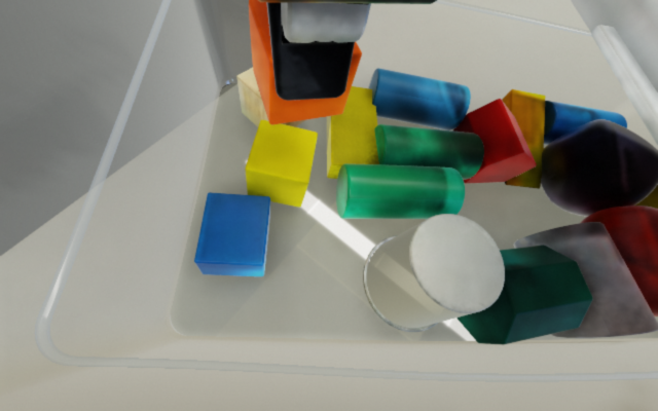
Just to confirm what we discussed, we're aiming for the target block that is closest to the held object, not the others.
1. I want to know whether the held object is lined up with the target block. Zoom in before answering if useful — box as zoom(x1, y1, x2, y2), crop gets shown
zoom(140, 30, 350, 240)
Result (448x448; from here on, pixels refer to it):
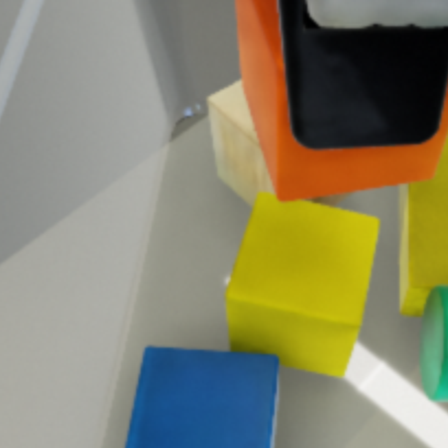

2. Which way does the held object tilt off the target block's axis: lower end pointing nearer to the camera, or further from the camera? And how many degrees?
0°

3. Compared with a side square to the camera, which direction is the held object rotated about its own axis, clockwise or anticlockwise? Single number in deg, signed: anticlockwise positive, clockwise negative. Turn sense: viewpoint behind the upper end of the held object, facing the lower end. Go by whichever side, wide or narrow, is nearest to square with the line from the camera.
+21

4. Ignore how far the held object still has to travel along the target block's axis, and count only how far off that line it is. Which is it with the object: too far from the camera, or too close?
Too far from the camera, 8.1 mm.

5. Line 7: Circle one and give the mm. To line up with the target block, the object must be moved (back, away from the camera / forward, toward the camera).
Forward, toward the camera, 8.1 mm

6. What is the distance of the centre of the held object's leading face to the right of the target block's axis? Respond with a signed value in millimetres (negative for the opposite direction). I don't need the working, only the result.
+4.1

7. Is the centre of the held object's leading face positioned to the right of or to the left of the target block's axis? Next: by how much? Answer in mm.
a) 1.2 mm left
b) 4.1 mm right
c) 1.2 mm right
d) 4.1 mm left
b

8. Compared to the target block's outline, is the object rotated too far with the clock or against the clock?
against

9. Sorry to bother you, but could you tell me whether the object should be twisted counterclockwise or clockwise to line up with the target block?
Clockwise
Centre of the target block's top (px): (307, 253)
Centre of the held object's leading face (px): (337, 134)
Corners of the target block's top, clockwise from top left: (257, 187), (382, 215), (361, 324), (222, 295)
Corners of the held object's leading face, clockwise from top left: (239, 88), (386, 74), (435, 182), (278, 206)
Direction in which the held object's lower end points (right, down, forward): [-0.18, 0.41, 0.90]
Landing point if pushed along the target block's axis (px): (327, 226)
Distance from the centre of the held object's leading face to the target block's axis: 9.1 mm
